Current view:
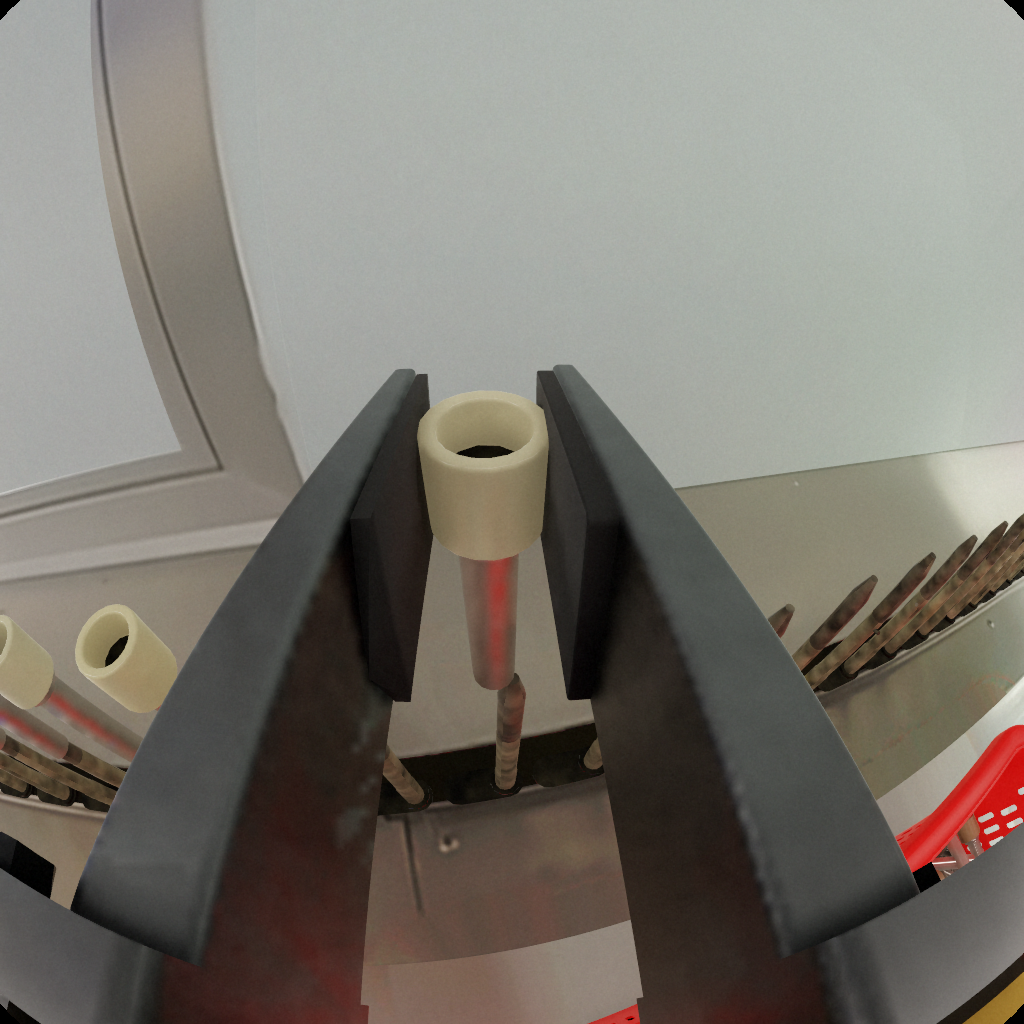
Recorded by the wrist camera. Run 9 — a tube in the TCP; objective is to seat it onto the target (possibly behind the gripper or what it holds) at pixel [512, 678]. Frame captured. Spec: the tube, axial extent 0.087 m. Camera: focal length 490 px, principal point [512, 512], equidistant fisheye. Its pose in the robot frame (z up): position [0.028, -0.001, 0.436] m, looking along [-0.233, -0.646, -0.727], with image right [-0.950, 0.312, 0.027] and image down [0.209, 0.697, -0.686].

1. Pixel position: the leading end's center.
[493, 671]

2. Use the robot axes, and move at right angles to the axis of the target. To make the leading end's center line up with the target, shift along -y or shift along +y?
+y

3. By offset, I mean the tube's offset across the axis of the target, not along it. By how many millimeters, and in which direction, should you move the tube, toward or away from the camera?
1.7 mm toward the camera

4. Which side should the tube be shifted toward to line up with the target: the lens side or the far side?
the lens side

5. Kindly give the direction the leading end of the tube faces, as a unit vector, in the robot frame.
[-0.01, 0.02, -1.00]

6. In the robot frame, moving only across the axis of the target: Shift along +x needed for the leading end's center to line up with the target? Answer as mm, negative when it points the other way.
-4.7

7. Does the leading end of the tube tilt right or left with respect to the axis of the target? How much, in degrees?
Right, 1 degree

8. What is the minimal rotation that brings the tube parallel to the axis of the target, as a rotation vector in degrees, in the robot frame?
[-1, -1, 0]

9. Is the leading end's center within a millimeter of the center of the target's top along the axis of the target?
Yes

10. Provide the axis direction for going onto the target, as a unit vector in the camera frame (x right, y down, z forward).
[-0.03, 0.69, 0.73]

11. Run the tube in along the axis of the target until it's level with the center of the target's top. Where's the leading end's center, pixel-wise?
[493, 672]

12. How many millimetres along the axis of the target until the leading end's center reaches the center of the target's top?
0.8 mm

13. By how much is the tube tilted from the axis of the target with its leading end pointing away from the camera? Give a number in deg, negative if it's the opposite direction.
-1

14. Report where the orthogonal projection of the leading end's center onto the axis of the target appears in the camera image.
[512, 677]
